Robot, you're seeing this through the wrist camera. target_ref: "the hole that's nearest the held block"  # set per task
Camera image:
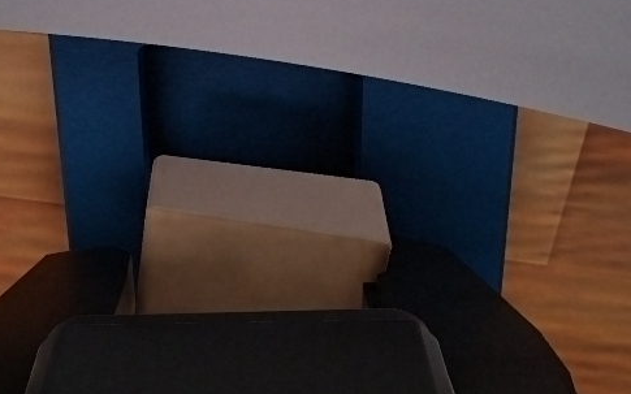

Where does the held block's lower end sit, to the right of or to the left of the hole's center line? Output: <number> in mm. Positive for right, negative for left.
-0.5
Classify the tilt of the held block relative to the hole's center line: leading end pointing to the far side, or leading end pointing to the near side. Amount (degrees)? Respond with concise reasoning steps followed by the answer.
If it were straight, the held block would be seen about 28° from end-on
It's seen about 35° from end-on
Its back end leans 35 - 28 = 7° to the far side, so its leading end points to the near side
Final answer: 7° to the near side
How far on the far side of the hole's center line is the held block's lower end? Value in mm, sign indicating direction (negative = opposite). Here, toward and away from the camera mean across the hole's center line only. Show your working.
Leading end at (251, 258), hole at (251, 146)
Gap along the axis ≈ 14.7 mm
Pushed straight in, it lands at (250, 212)
Its miss has a component of 65.1 px to the far side
Scale that way ≈ 6.23 px/mm
Offset = 65.1 / 6.23 = 10.4 mm
Final answer: +10.4
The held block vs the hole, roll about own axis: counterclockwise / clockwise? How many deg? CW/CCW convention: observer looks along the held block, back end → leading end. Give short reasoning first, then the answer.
Across its leading end, its midline runs from (143, 245) to (359, 271)
Matched to the hole, that would run from (143, 259) to (361, 256)
So it's rolled about 9° clockwise
Final answer: 9° clockwise
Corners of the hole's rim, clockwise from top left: (136, 45), (364, 38), (358, 241), (149, 245)
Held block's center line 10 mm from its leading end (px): (252, 302)
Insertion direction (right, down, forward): [0.03, -0.42, 0.91]
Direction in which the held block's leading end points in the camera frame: [0.04, -0.52, 0.85]
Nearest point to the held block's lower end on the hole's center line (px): (253, 188)
